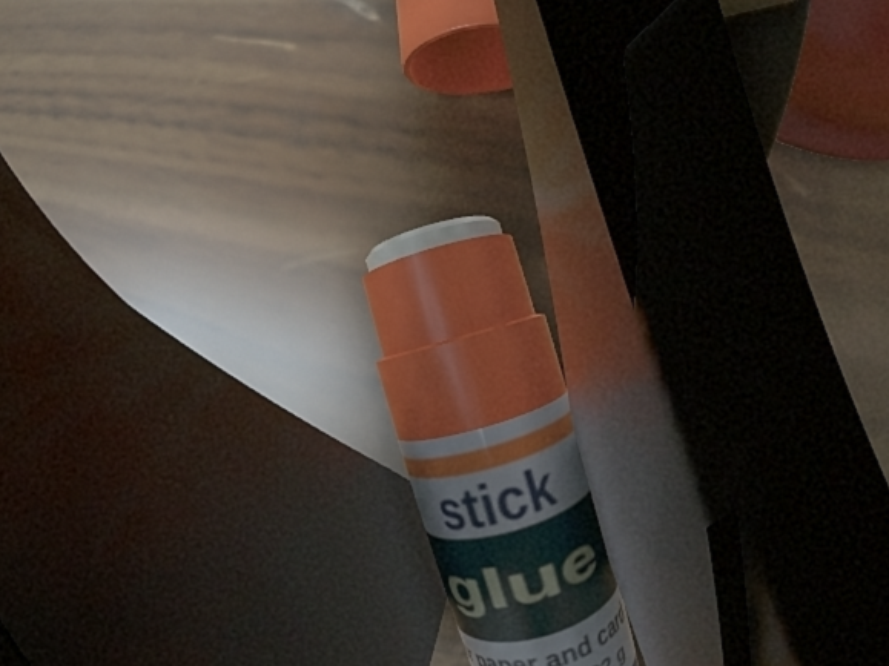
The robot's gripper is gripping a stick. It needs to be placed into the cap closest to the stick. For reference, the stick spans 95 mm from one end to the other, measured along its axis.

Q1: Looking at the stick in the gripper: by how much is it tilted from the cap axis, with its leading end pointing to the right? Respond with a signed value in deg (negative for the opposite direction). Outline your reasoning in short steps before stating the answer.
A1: Leading end at [431, 237]
50 mm back along its center line: [521, 548]
If it were straight, that would be at [466, 558]
The difference has a component of 55.4 px to the right
At about 6.56 px/mm, that's 55.4 / 6.56 = 8.4 mm
Its back end leans asin(8.4 / 50) = 10° that way, so its leading end points to the left
Answer: -10
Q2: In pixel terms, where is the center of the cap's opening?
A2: [481, 63]
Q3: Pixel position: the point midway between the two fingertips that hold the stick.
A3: [509, 505]
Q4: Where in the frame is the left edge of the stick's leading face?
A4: [365, 256]
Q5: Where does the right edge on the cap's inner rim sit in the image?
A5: [553, 56]
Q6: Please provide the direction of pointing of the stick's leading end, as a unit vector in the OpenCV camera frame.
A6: [-0.27, -0.95, 0.16]
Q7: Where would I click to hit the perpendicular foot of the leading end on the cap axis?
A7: [504, 228]
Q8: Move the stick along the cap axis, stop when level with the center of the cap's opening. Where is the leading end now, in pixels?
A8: [414, 71]
